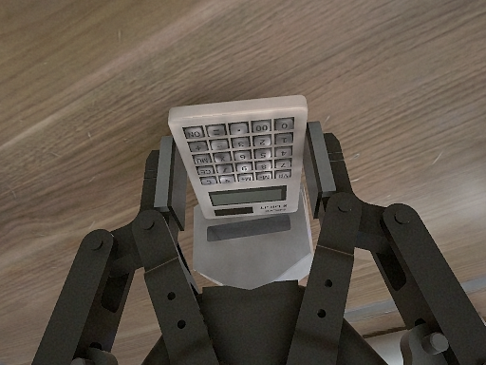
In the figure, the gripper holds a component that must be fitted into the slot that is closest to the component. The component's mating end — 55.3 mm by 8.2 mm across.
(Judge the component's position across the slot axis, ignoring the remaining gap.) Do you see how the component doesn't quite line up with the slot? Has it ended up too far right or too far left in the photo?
It's ended up too far right.

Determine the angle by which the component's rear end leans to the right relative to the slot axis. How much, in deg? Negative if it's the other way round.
10

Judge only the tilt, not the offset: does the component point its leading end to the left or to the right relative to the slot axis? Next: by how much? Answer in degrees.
Left, 10°

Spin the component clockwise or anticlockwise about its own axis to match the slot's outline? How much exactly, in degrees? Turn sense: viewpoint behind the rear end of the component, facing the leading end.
0°

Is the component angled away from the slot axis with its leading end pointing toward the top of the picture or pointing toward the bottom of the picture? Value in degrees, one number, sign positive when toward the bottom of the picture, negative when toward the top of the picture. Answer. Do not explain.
4

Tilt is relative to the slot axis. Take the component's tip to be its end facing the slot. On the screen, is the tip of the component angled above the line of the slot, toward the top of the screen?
No
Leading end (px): x=250, y=210
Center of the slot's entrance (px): x=247, y=228
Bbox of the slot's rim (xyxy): [206, 213, 291, 242]
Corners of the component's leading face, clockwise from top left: x=205, y=208, x=295, y=200, x=297, y=212, x=205, y=220
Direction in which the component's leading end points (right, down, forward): [0.08, 0.53, 0.84]
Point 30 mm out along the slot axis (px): x=235, y=211
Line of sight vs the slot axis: 25°
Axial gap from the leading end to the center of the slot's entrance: 30.0 mm
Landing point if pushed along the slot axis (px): x=261, y=227
